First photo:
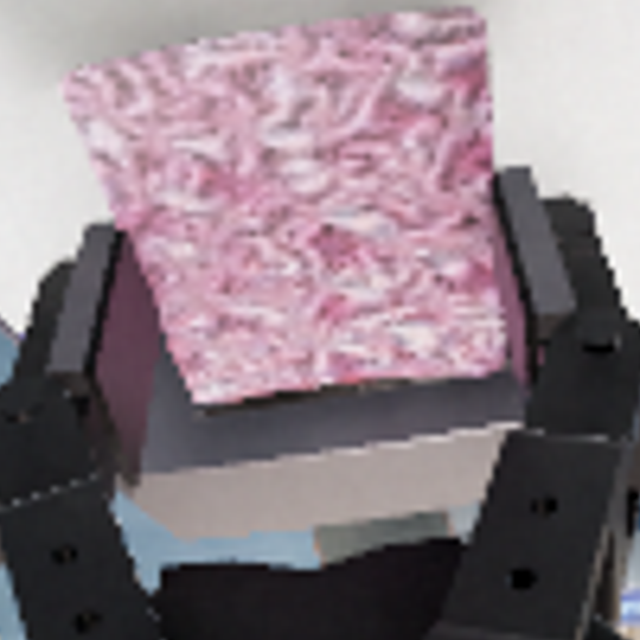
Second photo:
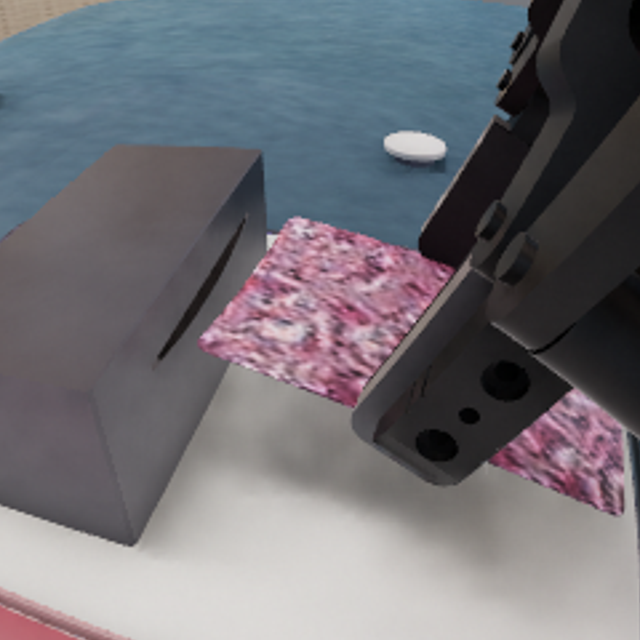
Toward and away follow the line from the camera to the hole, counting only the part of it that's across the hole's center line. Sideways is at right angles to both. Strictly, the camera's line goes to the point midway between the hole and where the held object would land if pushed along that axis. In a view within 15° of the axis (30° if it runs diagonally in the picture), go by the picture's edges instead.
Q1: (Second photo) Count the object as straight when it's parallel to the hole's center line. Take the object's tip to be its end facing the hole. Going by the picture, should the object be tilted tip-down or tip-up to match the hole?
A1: tip-down

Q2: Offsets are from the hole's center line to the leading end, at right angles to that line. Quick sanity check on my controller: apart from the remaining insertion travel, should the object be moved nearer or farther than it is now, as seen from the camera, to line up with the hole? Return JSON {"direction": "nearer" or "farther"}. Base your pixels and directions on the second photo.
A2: {"direction": "farther"}

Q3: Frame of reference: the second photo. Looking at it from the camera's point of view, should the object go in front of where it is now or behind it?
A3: behind

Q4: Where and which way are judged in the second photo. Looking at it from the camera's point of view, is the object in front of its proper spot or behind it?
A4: front

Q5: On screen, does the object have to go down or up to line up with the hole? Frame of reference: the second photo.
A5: Down

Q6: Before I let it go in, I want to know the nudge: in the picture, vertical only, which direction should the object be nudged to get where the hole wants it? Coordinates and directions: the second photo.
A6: Down
